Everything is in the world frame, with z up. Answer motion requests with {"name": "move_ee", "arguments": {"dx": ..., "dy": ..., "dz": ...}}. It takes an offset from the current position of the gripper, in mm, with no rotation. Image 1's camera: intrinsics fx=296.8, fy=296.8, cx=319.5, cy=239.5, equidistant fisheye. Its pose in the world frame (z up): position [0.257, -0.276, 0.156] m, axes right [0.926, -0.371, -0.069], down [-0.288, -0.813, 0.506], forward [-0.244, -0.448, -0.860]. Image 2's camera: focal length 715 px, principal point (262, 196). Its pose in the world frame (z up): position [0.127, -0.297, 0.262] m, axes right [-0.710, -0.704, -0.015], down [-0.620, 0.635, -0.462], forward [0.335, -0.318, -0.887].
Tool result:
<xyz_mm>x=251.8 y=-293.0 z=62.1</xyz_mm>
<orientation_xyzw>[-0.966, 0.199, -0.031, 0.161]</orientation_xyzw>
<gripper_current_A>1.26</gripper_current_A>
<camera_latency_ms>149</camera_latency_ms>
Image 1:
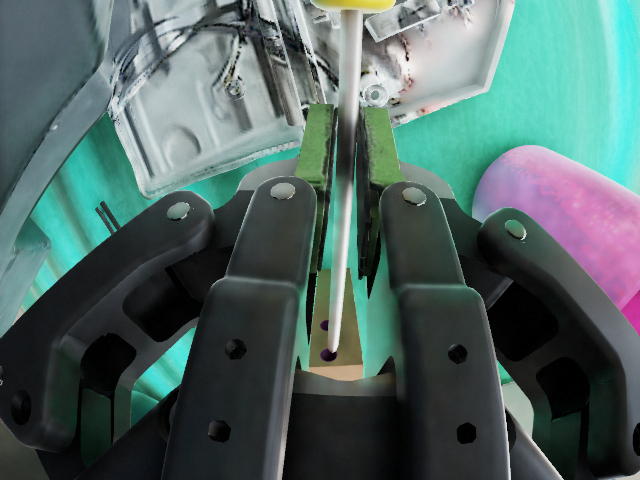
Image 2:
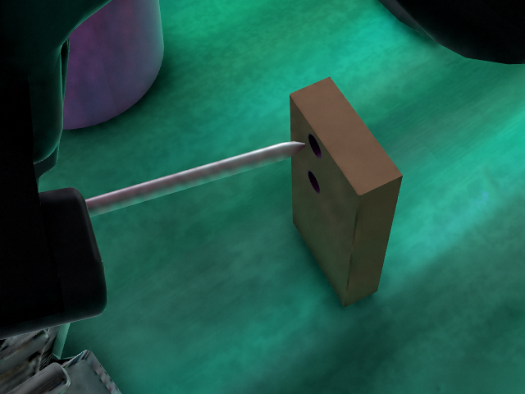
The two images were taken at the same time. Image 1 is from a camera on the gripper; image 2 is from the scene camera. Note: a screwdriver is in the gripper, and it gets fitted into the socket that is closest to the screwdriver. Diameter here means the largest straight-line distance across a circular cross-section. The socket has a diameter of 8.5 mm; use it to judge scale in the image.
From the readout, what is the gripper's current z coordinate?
62.1
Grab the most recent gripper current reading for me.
1.26 A
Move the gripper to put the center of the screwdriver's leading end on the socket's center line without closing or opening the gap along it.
{"name": "move_ee", "arguments": {"dx": -1.9, "dy": 0.6, "dz": 0.0}}
